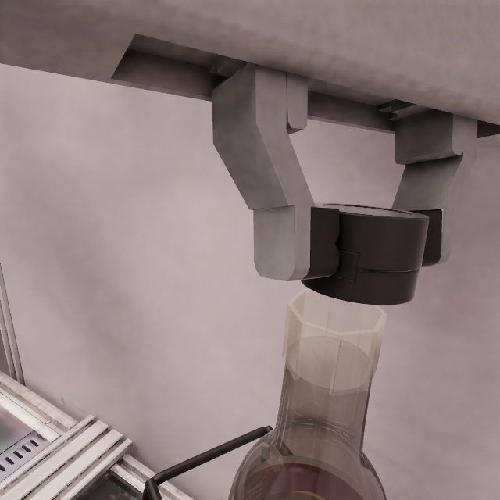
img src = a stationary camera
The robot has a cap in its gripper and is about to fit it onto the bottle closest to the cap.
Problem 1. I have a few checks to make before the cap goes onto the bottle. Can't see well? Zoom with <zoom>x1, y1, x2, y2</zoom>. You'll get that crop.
<zoom>230, 170, 480, 420</zoom>
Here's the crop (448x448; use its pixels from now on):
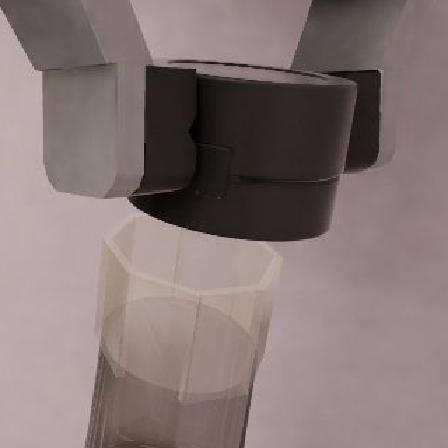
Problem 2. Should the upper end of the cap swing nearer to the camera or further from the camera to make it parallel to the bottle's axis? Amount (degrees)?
Nearer, 8.4 degrees
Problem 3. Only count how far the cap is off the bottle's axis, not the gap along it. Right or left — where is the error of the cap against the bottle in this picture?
Right
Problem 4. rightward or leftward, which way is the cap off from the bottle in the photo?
rightward
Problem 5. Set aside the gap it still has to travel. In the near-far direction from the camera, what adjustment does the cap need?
Move it nearer the camera.
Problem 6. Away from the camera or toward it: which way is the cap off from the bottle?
away
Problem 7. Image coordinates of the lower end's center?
(224, 207)
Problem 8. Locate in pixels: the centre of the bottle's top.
(191, 247)
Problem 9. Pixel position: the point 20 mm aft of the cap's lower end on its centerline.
(241, 88)
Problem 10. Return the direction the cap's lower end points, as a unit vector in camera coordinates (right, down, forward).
[-0.08, 0.97, 0.21]
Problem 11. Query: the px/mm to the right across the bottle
6.2
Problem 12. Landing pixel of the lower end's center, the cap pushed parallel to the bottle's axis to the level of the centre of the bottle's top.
(219, 239)
